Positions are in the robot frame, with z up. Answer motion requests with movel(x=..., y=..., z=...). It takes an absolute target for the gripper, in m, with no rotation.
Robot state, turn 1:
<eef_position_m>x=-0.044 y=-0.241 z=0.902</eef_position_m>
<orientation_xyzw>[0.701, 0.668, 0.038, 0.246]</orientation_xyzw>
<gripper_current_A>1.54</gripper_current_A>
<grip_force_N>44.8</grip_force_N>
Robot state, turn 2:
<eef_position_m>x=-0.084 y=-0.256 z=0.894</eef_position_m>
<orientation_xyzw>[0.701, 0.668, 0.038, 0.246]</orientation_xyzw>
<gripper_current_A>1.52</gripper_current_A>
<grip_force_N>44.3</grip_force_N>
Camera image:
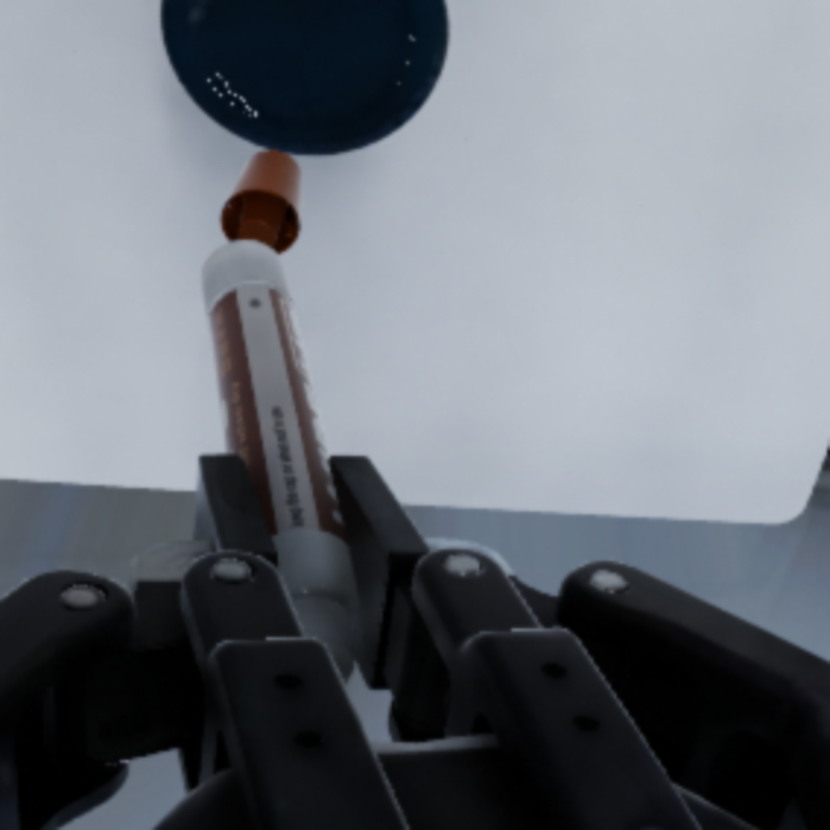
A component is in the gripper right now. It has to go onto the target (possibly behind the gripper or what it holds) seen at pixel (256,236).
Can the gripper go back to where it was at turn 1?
movel(x=-0.044, y=-0.241, z=0.902)
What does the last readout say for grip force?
44.3 N
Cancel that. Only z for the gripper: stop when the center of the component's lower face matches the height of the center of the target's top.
movel(x=-0.084, y=-0.256, z=0.874)
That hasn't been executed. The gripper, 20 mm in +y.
movel(x=-0.084, y=-0.236, z=0.894)
